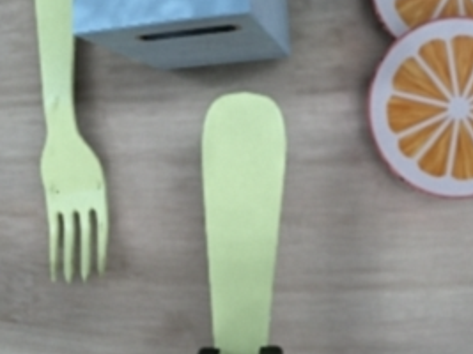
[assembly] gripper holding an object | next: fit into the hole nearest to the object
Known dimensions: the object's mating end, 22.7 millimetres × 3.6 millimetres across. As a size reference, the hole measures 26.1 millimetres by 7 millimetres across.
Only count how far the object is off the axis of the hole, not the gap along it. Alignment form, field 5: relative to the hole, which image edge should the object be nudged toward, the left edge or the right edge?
Left edge
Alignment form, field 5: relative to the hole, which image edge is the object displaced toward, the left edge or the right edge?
Right edge
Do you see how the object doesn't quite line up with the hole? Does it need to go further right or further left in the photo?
It needs to go further left.
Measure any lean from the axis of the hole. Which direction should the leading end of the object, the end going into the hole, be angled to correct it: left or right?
left
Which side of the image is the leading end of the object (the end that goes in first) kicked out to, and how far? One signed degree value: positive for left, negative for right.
-3°
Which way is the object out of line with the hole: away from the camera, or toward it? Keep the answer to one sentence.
It is out of line away from the camera.
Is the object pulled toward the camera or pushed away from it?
pushed
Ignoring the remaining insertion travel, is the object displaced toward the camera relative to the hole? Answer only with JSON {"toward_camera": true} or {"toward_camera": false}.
{"toward_camera": false}
